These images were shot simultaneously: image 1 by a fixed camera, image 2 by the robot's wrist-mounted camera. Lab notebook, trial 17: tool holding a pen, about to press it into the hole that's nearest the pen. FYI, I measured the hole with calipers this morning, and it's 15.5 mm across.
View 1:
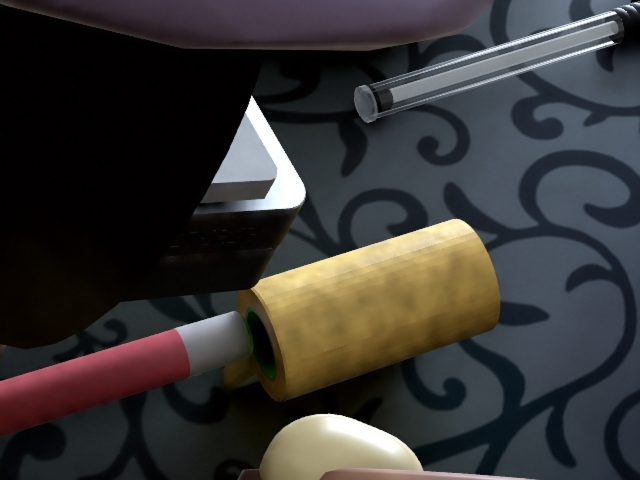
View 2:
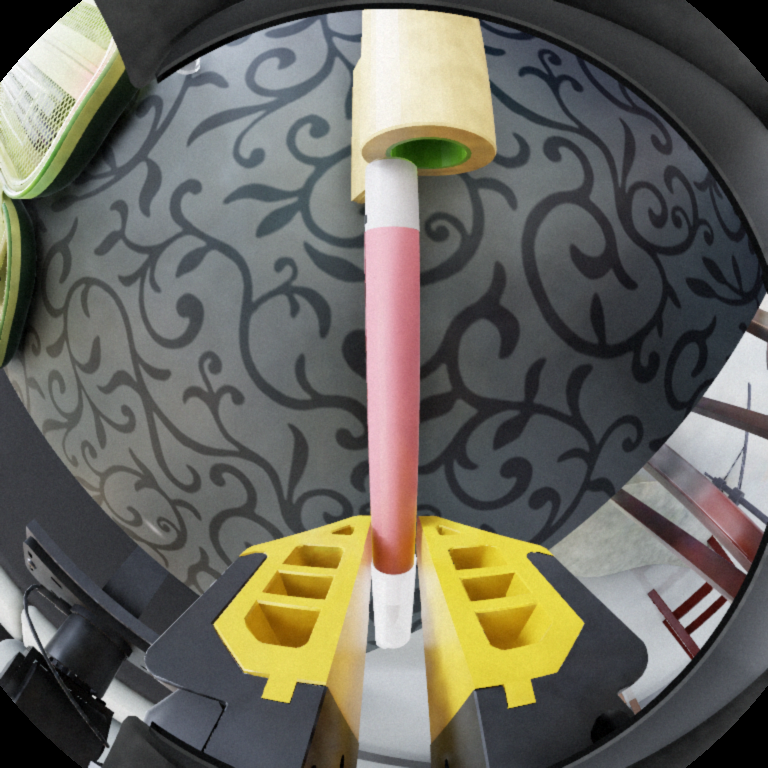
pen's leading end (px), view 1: [245, 333]
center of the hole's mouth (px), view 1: [260, 343]
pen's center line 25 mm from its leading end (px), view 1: [143, 364]
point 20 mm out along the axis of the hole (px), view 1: [177, 371]
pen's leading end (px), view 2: [391, 164]
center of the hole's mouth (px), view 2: [428, 154]
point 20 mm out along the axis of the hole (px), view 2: [430, 246]
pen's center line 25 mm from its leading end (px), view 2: [392, 273]
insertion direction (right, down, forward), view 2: [-0.01, -0.96, -0.27]
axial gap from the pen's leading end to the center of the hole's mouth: 0.3 mm
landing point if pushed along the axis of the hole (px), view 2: [391, 163]
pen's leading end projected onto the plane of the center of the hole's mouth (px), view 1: [246, 332]
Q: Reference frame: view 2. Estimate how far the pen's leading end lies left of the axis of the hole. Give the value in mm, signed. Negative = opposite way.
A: 7.9
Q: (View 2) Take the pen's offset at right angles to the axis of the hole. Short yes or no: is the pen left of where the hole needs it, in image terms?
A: Yes
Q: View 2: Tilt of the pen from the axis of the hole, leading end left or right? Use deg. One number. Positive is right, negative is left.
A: 0
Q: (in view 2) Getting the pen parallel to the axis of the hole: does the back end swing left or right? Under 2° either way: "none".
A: none
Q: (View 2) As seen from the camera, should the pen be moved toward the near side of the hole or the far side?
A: near
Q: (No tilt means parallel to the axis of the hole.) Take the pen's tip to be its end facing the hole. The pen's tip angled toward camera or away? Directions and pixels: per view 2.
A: away
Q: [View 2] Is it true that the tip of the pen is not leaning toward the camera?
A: Yes
